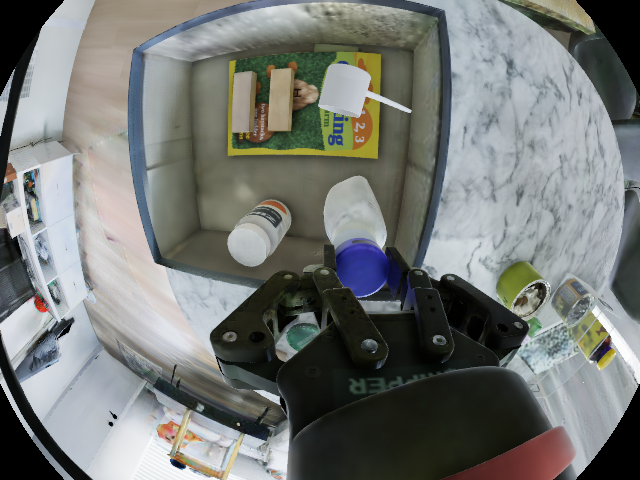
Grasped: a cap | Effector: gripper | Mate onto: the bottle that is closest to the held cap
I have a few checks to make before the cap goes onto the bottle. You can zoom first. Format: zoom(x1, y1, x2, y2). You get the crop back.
zoom(300, 200, 410, 310)
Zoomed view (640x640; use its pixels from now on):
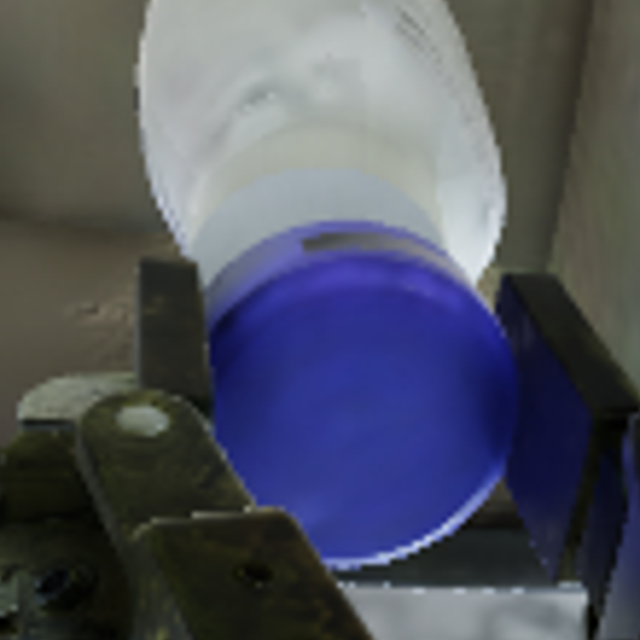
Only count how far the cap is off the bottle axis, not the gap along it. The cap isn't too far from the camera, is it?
Yes, it is.
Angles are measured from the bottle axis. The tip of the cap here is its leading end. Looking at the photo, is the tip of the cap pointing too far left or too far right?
It's pointing too far left.
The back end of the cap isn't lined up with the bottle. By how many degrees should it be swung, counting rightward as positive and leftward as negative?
-8°
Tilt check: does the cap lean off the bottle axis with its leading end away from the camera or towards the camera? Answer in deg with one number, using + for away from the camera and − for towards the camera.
6
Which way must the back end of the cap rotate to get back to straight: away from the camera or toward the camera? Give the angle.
Away from the camera, 6°
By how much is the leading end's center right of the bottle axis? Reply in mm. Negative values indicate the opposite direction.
2.3
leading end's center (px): [335, 366]
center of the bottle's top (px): [319, 290]
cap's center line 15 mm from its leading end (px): [353, 420]
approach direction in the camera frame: [0.14, -0.43, 0.89]
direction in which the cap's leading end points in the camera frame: [0.01, -0.32, 0.95]
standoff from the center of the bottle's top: 16.3 mm
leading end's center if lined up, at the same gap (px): [317, 351]
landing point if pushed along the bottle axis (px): [335, 304]
